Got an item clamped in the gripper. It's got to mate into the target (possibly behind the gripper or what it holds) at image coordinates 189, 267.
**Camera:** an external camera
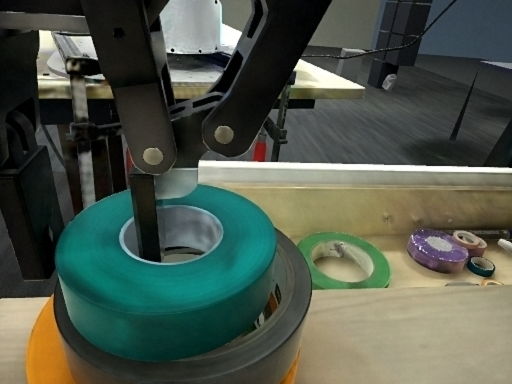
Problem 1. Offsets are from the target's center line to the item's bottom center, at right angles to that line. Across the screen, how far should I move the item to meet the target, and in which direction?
6 mm to the right
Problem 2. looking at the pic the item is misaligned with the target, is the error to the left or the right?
to the left
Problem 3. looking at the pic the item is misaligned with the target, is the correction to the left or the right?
to the right
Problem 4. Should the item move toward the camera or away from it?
away
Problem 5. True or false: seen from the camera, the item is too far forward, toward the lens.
True
